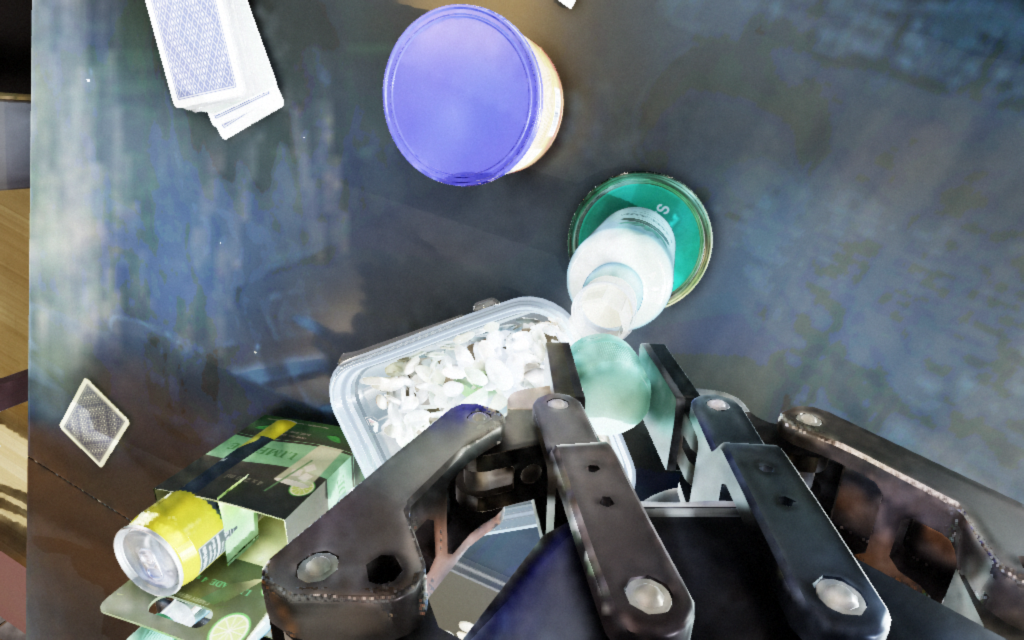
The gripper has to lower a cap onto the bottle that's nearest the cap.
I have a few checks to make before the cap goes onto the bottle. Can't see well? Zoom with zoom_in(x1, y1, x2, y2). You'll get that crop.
zoom_in(540, 250, 710, 420)
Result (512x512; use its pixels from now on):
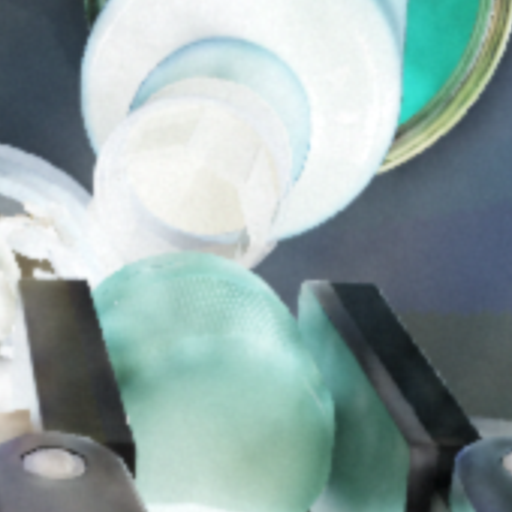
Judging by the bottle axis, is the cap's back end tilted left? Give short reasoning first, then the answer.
Leading end at [176, 356]
20 mm back along its center line: [210, 448]
If it were straight, that would be at [146, 435]
The difference has a component of 63.8 px right
At about 10.49 px/mm, that's 63.8 / 10.49 = 6.1 mm
Its back end leans asin(6.1 / 20) = 18° that way, so its leading end points left
Answer: no
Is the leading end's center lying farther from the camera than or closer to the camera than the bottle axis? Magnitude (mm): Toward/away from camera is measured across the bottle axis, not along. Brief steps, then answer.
Leading end at [176, 356], bottle at [172, 229]
Gap along the axis ≈ 14.8 mm
Pushed straight on, it lands at [194, 307]
Its miss has a component of 64.2 px farther from the camera
Scale that way ≈ 8.02 px/mm
Offset = 64.2 / 8.02 = 8.0 mm
Answer: 8.0 mm farther
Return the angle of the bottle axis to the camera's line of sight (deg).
20
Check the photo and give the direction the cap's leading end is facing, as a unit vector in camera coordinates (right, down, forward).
[-0.01, -0.37, 0.93]
